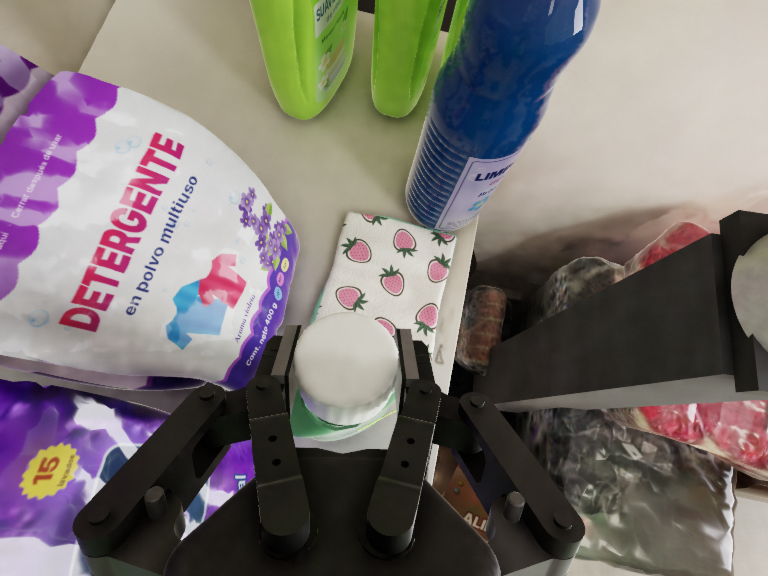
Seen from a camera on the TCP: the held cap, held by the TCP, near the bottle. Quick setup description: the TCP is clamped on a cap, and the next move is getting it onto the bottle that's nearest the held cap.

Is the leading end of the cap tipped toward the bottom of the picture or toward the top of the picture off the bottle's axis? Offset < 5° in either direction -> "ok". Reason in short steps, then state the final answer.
Leading end at [346, 379]
30 mm back along its center line: [347, 359]
If it were straight, that would be at [346, 373]
The difference has a component of 13.2 px toward the top of the picture
At about 2.51 px/mm, that's 13.2 / 2.51 = 5.3 mm
Its rear end leans asin(5.3 / 30) = 10° that way, so its leading end points toward the bottom of the picture
Answer: down

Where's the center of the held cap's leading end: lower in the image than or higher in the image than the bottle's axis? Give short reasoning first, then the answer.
Leading end at [346, 379], bottle at [339, 388]
Gap along the axis ≈ 5.2 mm
Pushed straight on, it lands at [346, 380]
Its miss has a component of 8.2 px toward the top of the picture
Scale that way ≈ 2.17 px/mm
Offset = 8.2 / 2.17 = 3.8 mm
Answer: higher
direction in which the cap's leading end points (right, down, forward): [-0.08, 0.44, 0.89]
